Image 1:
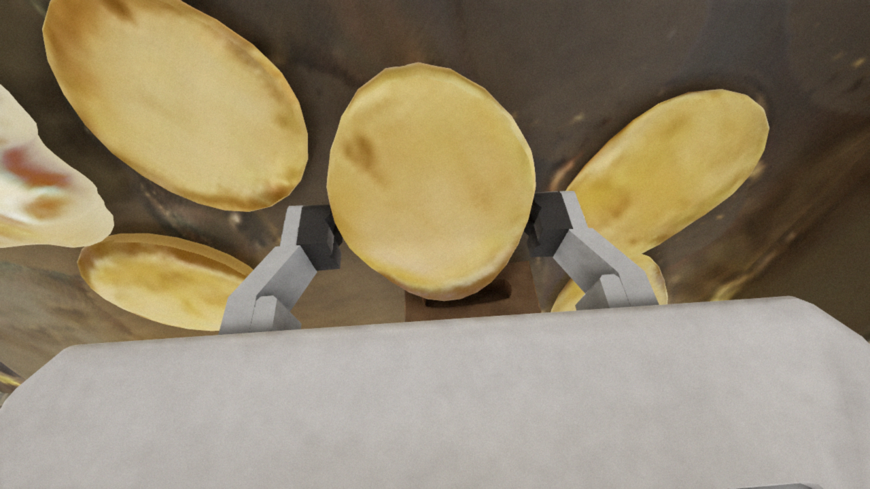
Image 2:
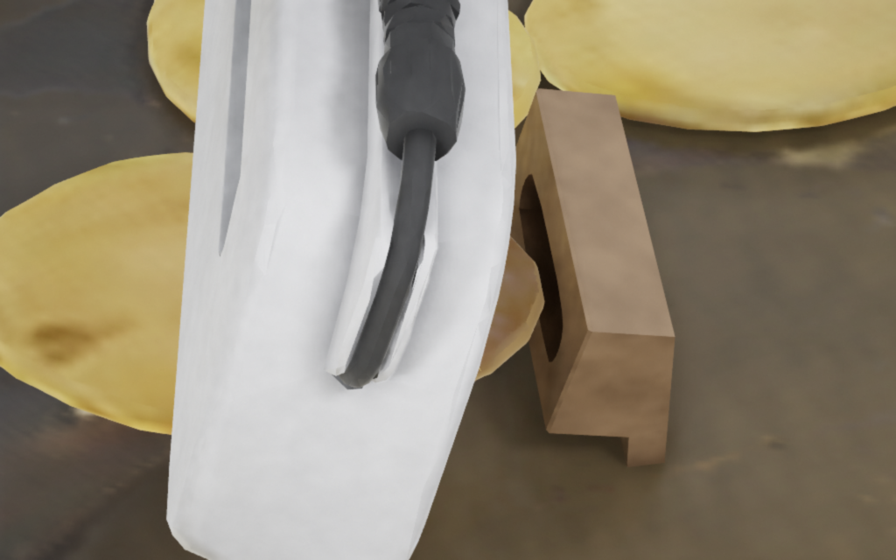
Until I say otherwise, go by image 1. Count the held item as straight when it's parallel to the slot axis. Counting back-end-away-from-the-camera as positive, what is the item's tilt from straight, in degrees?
5 degrees
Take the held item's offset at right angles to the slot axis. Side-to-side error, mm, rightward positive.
-7.1 mm
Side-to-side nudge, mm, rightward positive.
7.1 mm
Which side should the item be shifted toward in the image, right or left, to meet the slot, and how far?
Right, 7.1 mm
